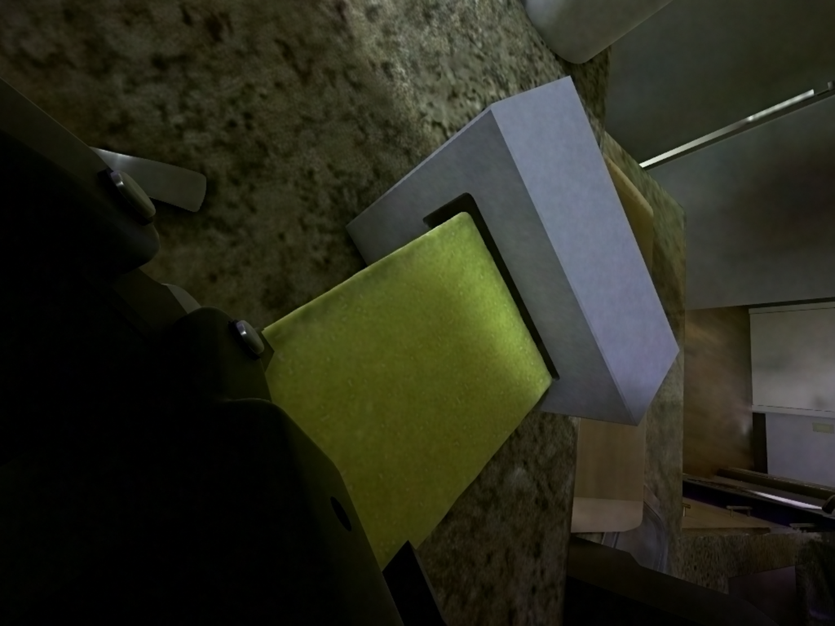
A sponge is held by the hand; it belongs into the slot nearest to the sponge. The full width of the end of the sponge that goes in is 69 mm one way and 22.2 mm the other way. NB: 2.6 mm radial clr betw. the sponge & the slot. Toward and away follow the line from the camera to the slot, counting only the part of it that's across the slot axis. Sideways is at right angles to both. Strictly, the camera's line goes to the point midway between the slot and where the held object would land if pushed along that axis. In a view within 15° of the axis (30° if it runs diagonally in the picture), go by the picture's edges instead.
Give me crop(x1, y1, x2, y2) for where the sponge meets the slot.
crop(290, 130, 690, 530)
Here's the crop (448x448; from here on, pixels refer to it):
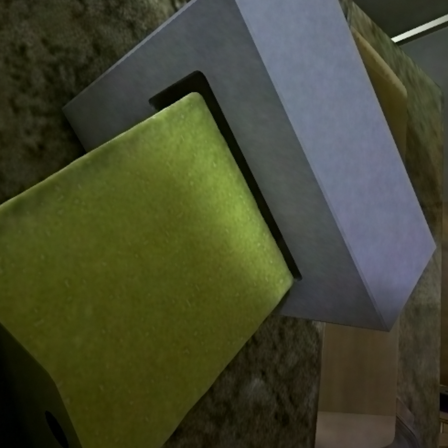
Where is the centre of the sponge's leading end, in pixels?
(228, 193)
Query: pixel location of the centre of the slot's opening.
(224, 188)
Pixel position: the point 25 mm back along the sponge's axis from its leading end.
(178, 236)
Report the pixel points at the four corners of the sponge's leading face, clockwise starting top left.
(158, 111), (201, 87), (300, 279), (248, 276)
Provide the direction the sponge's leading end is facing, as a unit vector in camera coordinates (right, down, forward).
[0.69, -0.52, 0.51]
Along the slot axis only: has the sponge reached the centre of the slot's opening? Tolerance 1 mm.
Yes
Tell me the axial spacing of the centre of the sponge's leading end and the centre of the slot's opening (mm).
0.3
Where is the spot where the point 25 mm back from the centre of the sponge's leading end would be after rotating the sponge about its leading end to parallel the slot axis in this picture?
(178, 235)
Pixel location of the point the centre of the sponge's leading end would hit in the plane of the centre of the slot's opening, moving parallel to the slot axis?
(228, 193)
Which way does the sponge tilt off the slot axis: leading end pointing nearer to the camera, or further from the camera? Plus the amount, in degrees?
0.4° nearer
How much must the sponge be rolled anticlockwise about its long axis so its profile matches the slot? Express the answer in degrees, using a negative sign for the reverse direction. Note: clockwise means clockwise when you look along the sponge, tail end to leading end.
-1.0
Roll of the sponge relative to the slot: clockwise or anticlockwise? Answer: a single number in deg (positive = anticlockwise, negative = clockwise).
1.0
